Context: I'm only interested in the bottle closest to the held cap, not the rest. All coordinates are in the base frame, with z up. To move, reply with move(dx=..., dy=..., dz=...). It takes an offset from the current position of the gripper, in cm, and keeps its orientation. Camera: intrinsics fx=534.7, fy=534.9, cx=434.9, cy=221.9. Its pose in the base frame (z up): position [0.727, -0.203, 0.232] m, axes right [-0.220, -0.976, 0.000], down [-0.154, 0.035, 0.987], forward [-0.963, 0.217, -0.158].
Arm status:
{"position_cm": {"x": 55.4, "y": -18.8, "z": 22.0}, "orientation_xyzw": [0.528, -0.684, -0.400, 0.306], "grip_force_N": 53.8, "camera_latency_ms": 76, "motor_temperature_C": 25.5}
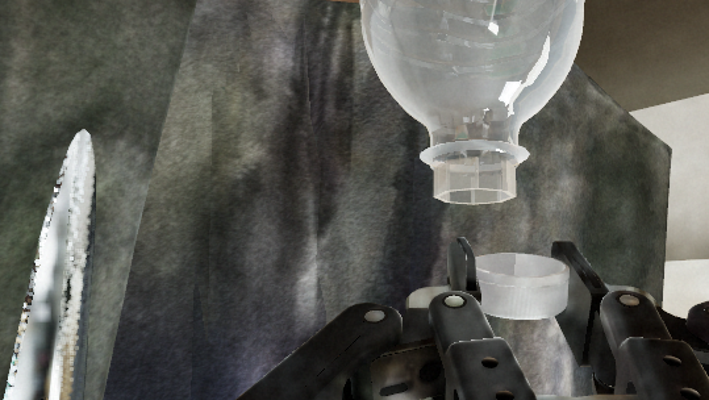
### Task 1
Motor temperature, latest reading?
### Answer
25.5 C
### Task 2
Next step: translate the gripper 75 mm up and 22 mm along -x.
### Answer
move(dx=-2.2, dy=0.0, dz=7.5)
